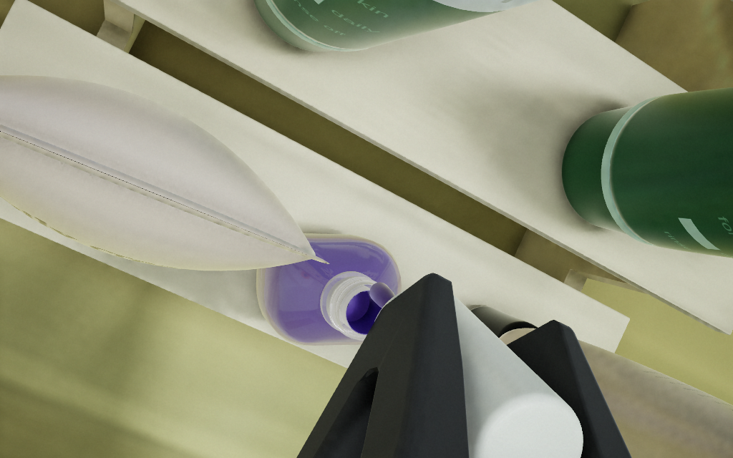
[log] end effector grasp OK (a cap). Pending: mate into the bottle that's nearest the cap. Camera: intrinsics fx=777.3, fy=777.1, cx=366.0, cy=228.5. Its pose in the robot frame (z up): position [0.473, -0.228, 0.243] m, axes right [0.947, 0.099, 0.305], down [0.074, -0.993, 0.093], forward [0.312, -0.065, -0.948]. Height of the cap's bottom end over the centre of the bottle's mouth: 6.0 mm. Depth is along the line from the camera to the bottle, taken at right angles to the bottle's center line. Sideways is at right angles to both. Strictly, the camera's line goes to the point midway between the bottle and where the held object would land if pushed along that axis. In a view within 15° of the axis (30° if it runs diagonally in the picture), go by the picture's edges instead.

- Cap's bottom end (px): [377, 289]
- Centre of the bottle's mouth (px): [367, 312]
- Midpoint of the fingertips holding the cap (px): [476, 314]
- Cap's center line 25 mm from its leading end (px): [415, 330]
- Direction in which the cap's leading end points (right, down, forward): [-0.25, -0.20, 0.95]
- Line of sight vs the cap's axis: 22.1°
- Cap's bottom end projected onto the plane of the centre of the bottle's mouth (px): [368, 285]

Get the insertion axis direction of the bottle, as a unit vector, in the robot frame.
[0.00, 0.00, -1.00]

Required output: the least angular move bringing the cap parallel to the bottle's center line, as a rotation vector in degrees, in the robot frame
[-6, 3, 0]

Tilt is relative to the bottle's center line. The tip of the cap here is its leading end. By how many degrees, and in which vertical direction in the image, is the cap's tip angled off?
7.1° up

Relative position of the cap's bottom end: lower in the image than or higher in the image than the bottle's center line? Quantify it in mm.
5.0 mm higher

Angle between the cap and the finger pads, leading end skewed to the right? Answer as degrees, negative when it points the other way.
-1.3

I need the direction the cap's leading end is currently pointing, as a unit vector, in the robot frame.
[0.05, 0.11, -0.99]

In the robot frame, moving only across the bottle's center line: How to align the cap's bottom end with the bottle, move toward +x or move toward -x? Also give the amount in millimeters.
0.5 mm +x

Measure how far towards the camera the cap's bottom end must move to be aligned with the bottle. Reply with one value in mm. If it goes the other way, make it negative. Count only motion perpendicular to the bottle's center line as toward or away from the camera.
-3.0

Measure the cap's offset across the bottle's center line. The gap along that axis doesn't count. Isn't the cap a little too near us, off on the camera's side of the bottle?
Yes
